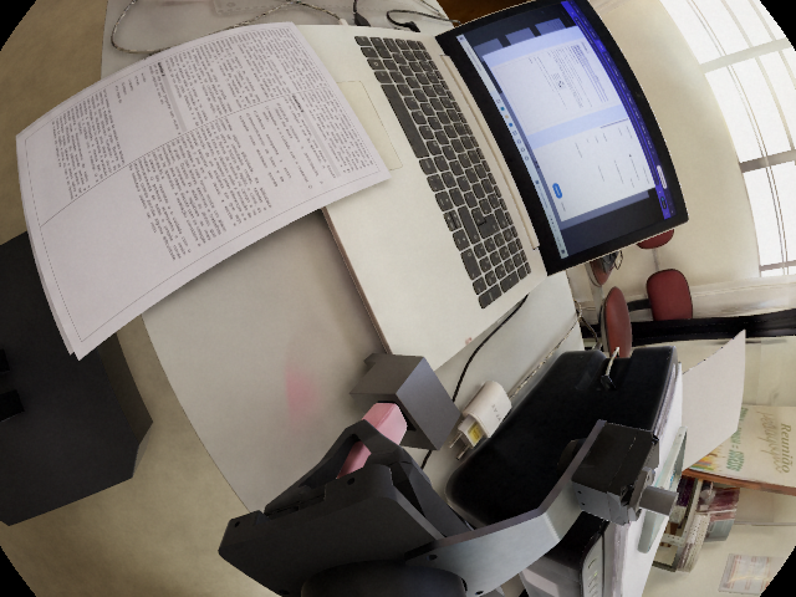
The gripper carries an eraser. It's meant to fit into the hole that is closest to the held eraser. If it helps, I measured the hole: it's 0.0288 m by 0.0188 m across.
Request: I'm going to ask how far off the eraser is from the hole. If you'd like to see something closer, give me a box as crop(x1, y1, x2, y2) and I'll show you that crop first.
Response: crop(280, 350, 440, 510)
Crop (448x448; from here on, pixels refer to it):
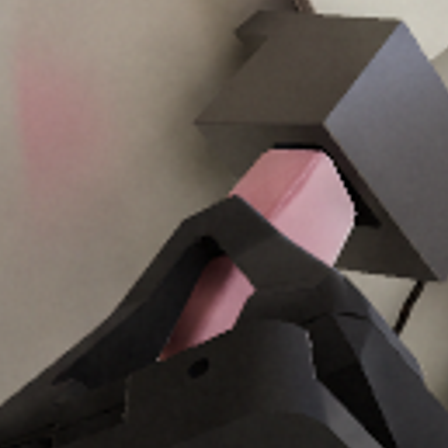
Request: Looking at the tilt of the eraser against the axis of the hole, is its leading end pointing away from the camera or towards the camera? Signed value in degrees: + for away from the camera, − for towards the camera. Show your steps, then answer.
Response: If it were straight, the eraser would be seen about 64° from end-on
It's seen about 56° from end-on
Its tail end leans 64 - 56 = 8° towards the camera, so its leading end points away from the camera
Answer: +8
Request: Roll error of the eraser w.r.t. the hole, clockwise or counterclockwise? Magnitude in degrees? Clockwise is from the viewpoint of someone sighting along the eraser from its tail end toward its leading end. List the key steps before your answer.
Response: Across its leading end, its midline runs from [288, 174] to [344, 178]
Matched to the hole, that would run from [290, 179] to [341, 174]
So it's rolled about 10° clockwise
Answer: Clockwise, 10°
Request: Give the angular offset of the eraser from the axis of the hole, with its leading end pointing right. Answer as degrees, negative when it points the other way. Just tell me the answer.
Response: -4
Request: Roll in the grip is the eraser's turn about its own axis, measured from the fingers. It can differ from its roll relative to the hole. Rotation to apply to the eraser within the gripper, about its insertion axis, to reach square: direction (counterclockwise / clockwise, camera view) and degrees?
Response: counterclockwise, 10°
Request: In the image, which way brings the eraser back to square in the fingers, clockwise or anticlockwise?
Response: anticlockwise
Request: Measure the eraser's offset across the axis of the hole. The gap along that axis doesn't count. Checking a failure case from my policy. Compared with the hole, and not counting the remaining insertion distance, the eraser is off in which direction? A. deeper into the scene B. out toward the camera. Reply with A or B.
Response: B
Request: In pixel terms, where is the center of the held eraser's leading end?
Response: [315, 176]
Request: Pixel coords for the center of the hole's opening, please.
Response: [327, 186]
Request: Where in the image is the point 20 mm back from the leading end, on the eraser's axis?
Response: [274, 241]
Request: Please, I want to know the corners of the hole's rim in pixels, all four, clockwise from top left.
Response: [268, 143], [322, 143], [385, 228], [331, 223]
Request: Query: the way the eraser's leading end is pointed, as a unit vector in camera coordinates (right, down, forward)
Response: [0.43, -0.47, 0.77]
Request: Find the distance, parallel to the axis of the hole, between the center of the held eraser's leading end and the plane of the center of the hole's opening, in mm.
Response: 3.7 mm
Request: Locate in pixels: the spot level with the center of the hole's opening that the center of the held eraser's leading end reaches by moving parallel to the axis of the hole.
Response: [324, 165]
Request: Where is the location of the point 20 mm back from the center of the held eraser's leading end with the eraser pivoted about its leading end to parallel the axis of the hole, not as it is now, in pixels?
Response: [265, 241]
